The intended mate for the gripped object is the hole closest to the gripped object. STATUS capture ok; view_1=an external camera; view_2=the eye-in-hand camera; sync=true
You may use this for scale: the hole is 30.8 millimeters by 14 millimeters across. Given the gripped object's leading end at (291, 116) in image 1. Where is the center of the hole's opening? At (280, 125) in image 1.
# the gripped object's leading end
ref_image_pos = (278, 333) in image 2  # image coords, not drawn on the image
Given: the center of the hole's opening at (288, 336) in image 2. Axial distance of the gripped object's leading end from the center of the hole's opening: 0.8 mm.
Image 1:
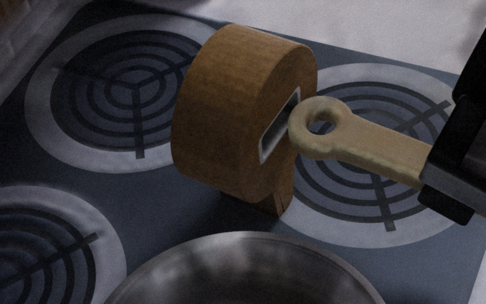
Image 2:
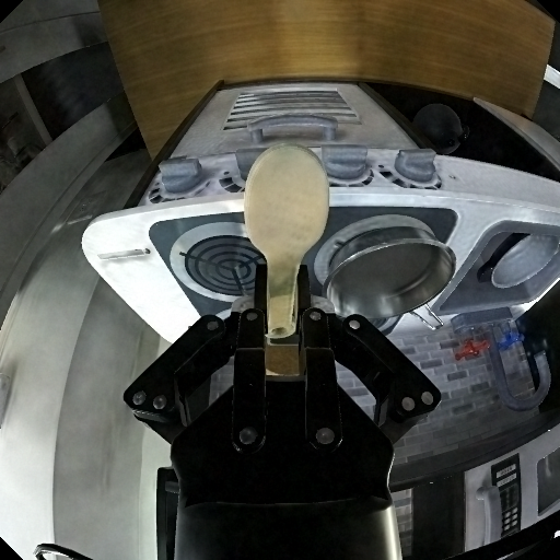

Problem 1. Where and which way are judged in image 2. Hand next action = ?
Swing the gripped object's rear end 4° to the near side, pivoting on its leading end. Roll it 7° clockwise, as seen from its rear end. Shift the gripped object 8.7 mm right and 1.3 mm to the near side. Then slide it straight in.
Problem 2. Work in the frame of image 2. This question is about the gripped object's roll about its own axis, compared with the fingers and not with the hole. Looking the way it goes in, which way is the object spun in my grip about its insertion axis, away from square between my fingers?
Counterclockwise
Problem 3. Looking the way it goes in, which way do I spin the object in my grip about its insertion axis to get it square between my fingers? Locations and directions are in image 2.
Clockwise
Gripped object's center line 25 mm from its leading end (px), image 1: (345, 137)
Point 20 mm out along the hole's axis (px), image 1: (323, 140)
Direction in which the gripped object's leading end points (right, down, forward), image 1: [-0.86, -0.37, 0.34]
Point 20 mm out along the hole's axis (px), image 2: (289, 326)
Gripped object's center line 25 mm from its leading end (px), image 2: (279, 319)
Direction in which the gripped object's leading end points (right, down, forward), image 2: [-0.04, 0.62, 0.78]
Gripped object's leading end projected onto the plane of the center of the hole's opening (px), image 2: (278, 334)
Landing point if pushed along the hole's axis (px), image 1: (290, 115)
